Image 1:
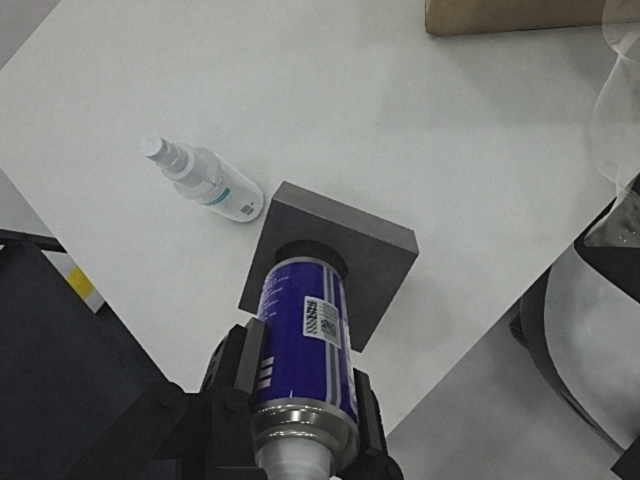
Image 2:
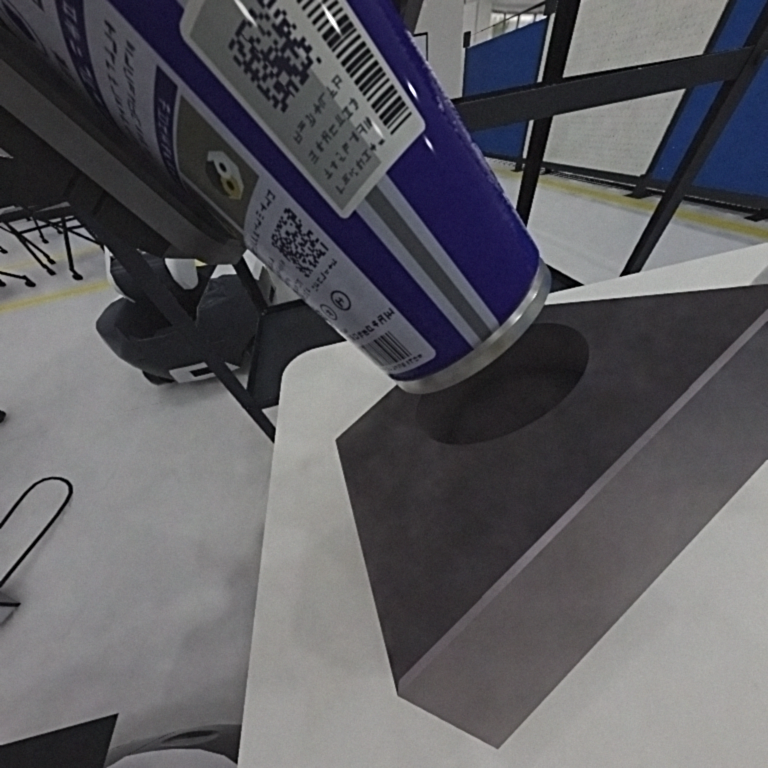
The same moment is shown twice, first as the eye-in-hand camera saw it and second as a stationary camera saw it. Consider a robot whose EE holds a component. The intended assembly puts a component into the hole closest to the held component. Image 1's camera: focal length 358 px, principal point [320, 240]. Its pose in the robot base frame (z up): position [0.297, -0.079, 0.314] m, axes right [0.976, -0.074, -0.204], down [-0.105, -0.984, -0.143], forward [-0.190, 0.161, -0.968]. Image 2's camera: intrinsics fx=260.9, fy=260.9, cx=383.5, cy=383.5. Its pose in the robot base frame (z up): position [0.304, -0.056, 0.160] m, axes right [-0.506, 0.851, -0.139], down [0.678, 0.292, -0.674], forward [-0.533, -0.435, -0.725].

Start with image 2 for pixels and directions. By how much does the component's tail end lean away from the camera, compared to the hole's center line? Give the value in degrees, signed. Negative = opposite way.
-4

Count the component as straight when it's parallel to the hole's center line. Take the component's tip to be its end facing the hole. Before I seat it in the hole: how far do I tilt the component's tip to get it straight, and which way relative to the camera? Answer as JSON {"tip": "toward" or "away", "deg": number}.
{"tip": "toward", "deg": 4}

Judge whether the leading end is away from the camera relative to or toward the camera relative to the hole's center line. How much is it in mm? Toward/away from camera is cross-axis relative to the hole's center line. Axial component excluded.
toward, 2 mm

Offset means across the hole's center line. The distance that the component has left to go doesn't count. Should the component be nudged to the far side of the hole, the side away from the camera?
Yes

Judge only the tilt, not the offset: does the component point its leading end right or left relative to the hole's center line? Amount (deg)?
right, 6°

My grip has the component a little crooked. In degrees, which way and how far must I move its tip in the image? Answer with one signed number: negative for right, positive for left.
6°
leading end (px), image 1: [303, 289]
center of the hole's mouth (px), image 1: [308, 275]
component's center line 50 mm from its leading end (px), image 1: [300, 358]
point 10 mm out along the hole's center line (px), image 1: [305, 284]
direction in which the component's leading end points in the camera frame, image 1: [-0.01, -0.48, 0.88]
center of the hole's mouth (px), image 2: [486, 377]
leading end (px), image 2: [460, 328]
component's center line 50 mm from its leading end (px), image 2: [308, 148]
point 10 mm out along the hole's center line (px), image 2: [469, 351]
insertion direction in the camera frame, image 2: [0.61, 0.72, 0.34]
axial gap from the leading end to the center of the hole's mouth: 18 mm
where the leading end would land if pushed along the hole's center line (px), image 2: [492, 377]
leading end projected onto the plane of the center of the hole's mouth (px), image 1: [308, 272]

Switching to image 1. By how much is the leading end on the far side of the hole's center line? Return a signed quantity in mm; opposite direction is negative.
-2
